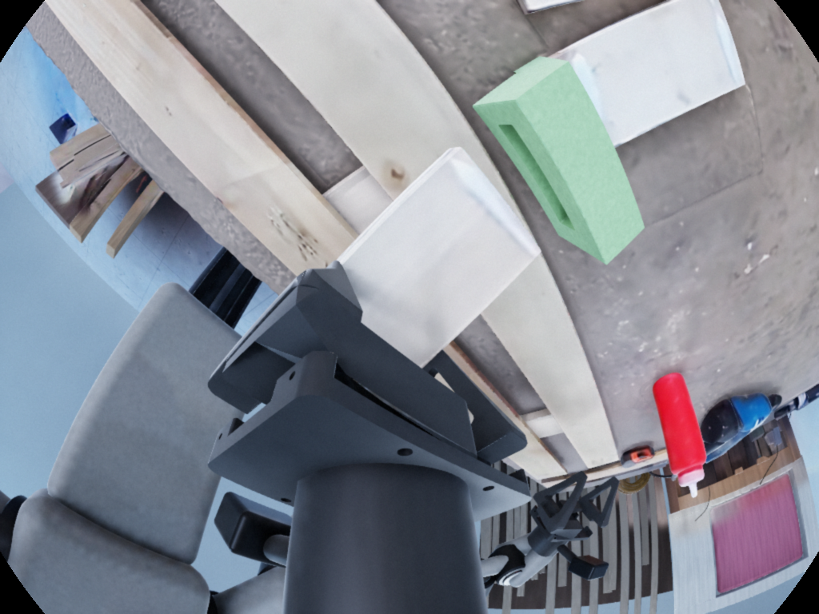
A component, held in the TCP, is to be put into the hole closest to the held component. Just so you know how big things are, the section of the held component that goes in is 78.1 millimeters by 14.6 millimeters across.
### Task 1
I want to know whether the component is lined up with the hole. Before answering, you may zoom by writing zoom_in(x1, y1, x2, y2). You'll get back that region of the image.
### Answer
zoom_in(260, 0, 680, 420)
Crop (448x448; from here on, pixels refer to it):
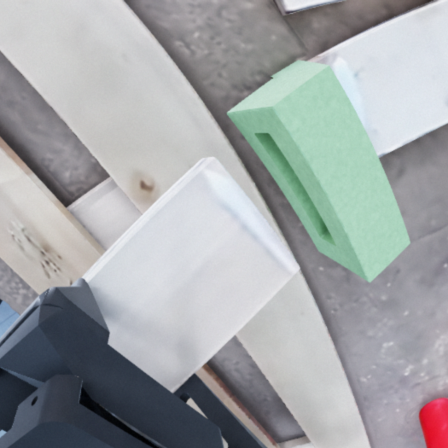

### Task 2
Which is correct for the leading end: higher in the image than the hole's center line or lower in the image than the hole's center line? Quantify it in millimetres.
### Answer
higher, 5.2 mm

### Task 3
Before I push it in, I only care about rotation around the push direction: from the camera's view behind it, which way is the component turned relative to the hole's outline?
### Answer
Counterclockwise

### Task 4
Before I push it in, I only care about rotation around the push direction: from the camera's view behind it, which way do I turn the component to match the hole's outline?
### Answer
Clockwise

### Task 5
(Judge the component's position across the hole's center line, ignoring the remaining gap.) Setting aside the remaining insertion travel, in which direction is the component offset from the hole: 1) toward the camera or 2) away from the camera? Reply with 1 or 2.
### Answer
1

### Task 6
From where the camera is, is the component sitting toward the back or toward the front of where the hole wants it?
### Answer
front

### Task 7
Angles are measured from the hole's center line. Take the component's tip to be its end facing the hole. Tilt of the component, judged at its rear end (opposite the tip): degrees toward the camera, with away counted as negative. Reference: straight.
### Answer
6°

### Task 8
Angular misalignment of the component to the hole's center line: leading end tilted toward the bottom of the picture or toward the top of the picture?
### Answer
up

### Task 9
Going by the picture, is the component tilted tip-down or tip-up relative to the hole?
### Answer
tip-up
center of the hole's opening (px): [299, 191]
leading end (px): [257, 214]
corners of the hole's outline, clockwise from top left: [253, 132], [268, 133], [337, 246], [320, 238]
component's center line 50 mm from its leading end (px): [189, 282]
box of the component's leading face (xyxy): [205, 154, 301, 268]
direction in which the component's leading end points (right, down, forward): [0.70, -0.71, -0.11]
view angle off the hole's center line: 70°

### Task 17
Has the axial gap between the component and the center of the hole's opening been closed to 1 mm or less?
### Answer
no
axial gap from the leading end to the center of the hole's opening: 32.0 mm
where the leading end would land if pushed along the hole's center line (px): [300, 177]
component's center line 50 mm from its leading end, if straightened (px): [185, 277]
